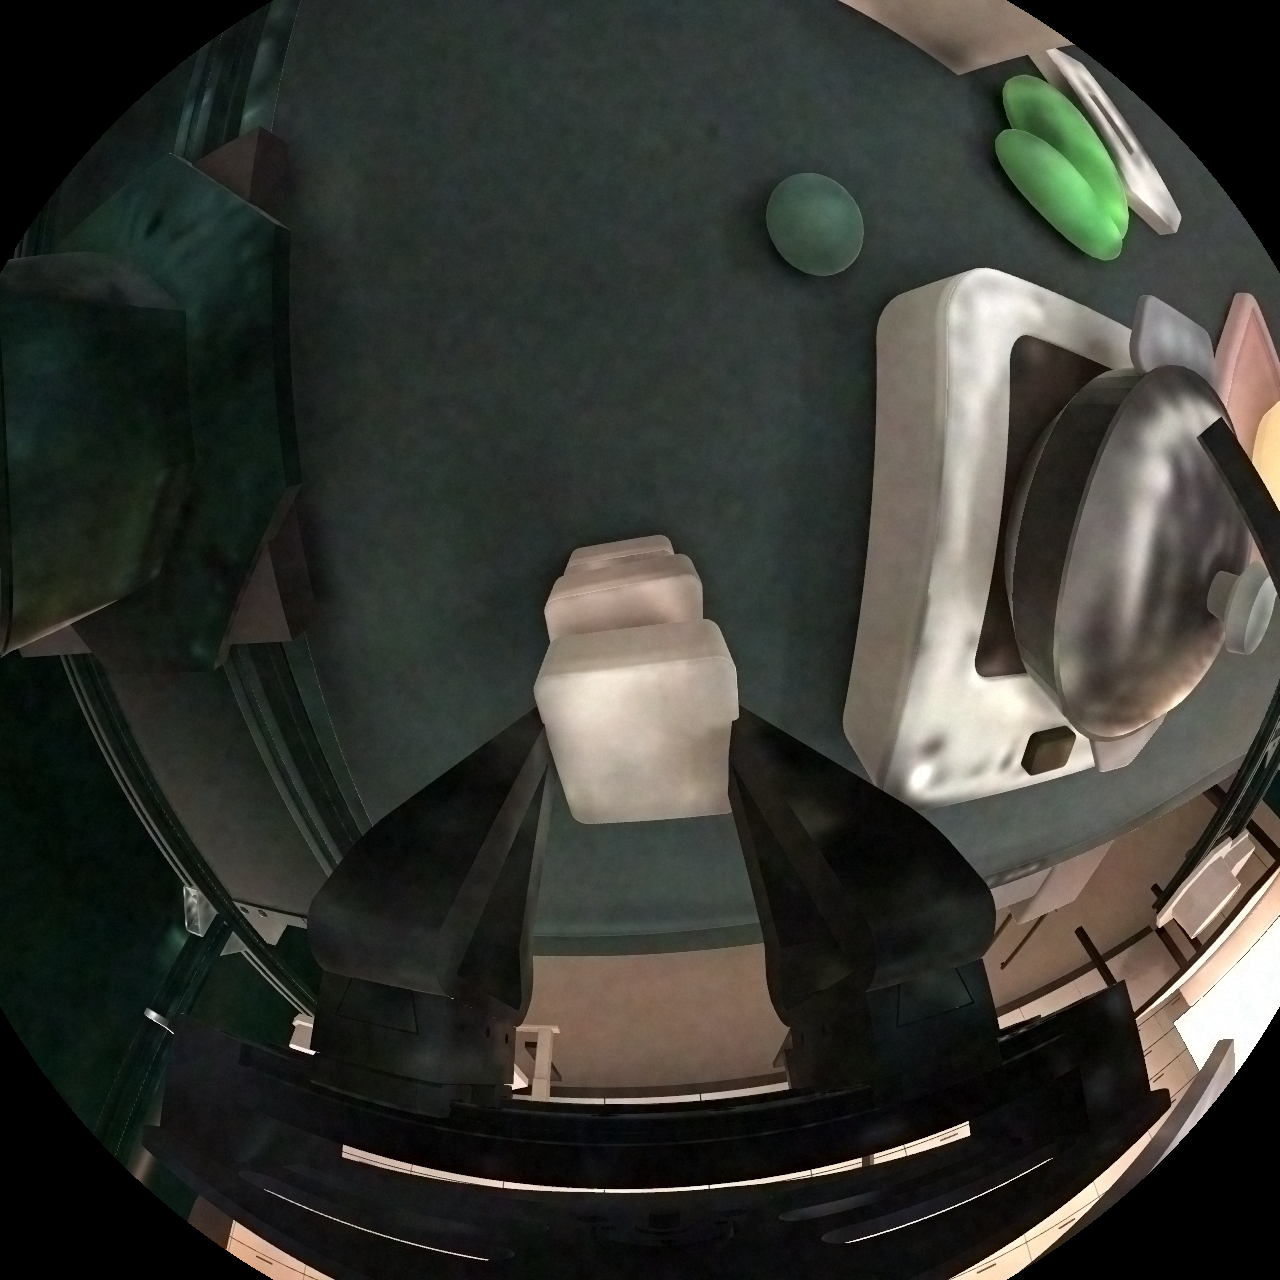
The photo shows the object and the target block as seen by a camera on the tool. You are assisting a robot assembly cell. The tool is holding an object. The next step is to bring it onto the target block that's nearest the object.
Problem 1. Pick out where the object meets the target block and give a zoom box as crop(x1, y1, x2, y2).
crop(500, 470, 820, 790)
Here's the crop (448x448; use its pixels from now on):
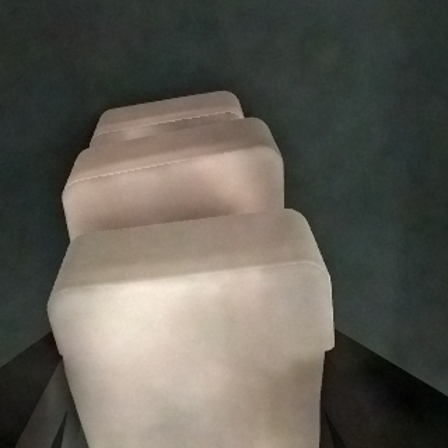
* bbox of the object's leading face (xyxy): [64, 200, 321, 430]
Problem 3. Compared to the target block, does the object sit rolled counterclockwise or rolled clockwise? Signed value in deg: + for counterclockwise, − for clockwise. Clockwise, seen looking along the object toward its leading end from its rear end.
-1
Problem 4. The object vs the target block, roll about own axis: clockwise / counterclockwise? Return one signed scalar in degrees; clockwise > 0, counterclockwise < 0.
+1
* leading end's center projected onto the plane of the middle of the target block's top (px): (198, 284)
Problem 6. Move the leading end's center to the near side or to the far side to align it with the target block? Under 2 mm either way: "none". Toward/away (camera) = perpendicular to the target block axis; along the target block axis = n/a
near side
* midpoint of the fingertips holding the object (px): (198, 328)
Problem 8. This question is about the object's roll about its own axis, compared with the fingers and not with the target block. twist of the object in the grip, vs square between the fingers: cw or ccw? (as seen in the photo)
ccw
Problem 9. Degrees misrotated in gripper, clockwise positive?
-7°
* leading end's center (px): (201, 326)
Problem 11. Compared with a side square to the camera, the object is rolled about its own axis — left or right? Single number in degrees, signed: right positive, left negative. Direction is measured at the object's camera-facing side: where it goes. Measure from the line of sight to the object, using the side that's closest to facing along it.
-6
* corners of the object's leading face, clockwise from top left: (64, 234), (306, 200), (321, 403), (112, 430)
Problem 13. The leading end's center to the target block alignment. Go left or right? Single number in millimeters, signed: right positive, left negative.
-3
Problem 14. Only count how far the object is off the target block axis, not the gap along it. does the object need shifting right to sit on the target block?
no
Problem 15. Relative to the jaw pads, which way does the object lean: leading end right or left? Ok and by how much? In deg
0°
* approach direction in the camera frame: [-0.03, -0.42, 0.91]
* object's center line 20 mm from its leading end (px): (204, 392)
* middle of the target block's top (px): (181, 260)
